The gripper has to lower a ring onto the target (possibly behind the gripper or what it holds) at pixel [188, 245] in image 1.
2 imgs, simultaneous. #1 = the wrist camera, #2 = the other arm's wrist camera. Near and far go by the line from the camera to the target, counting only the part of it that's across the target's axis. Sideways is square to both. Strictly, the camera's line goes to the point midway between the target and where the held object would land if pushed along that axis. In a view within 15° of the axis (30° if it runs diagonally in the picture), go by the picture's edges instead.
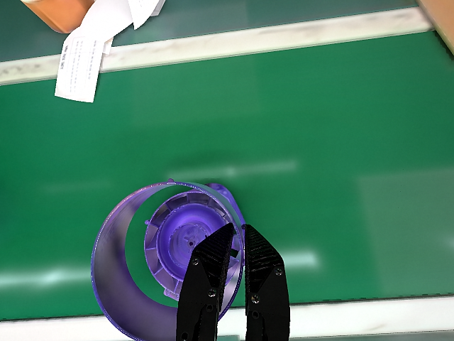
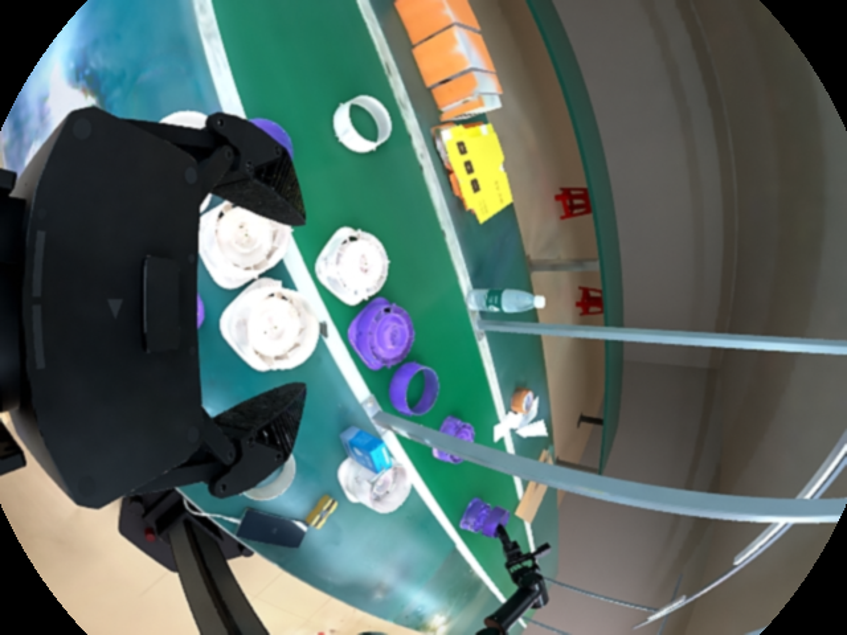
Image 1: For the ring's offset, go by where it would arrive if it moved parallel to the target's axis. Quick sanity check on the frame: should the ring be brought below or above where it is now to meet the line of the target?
Below
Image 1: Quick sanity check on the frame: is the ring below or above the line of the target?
Above
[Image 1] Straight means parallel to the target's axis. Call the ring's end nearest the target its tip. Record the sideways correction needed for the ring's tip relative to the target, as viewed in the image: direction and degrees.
Right, 4.0°
